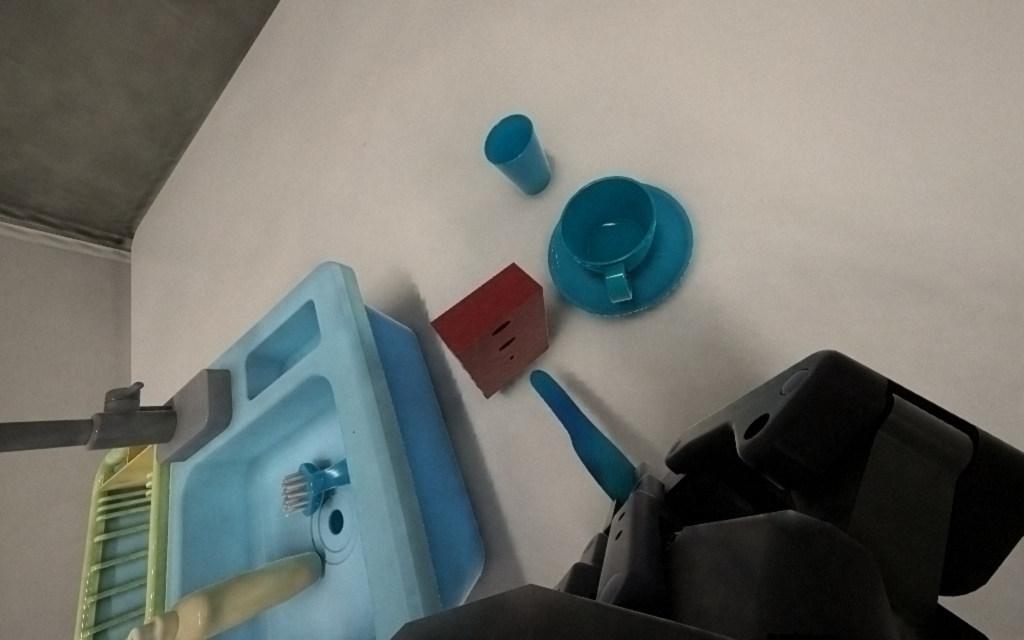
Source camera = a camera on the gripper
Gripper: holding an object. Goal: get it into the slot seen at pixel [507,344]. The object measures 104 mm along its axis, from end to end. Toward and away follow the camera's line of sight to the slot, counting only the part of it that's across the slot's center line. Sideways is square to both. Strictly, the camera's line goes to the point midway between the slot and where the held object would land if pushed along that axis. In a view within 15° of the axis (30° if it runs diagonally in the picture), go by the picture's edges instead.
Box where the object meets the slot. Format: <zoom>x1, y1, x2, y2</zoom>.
<zoom>470, 310, 610, 450</zoom>
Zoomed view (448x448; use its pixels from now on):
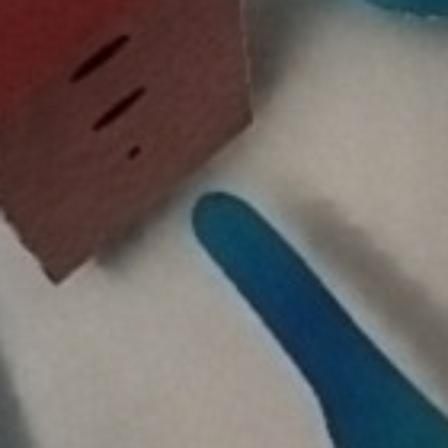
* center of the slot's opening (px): (118, 109)
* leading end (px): (203, 198)
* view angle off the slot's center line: 64°
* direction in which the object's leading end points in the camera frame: [-0.45, -0.47, 0.76]
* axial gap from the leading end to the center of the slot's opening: 21 mm
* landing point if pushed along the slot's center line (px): (133, 124)
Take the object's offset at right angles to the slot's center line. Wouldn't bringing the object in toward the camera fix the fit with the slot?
Yes
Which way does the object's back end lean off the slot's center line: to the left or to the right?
left
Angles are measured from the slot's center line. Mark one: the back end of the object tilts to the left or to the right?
left
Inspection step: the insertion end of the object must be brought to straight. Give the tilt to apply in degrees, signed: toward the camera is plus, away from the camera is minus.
21°
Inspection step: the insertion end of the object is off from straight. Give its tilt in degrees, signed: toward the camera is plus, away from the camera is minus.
-21°
